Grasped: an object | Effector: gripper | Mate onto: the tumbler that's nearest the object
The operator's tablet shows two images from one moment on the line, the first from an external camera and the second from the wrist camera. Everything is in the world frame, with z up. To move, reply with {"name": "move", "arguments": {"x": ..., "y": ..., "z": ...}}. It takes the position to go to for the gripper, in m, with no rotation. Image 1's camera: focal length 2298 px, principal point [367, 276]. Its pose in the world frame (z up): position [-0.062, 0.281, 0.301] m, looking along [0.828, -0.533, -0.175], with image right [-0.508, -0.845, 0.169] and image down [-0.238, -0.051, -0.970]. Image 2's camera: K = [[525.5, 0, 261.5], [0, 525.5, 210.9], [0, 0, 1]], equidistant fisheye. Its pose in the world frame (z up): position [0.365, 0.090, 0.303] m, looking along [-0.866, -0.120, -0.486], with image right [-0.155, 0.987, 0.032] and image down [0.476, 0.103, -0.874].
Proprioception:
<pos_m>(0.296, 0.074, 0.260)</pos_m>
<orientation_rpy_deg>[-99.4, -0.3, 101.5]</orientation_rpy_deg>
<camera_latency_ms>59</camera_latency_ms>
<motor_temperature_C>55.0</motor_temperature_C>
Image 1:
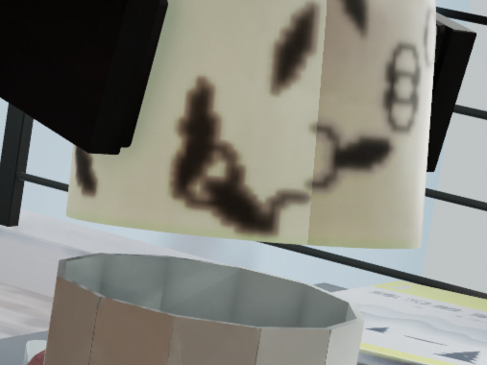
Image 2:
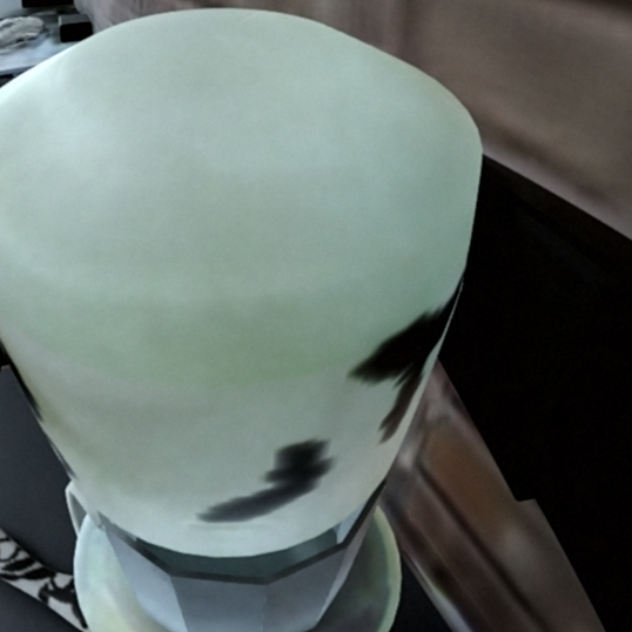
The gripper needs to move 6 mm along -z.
{"name": "move", "arguments": {"x": 0.296, "y": 0.074, "z": 0.254}}
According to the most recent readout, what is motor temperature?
55.0 C
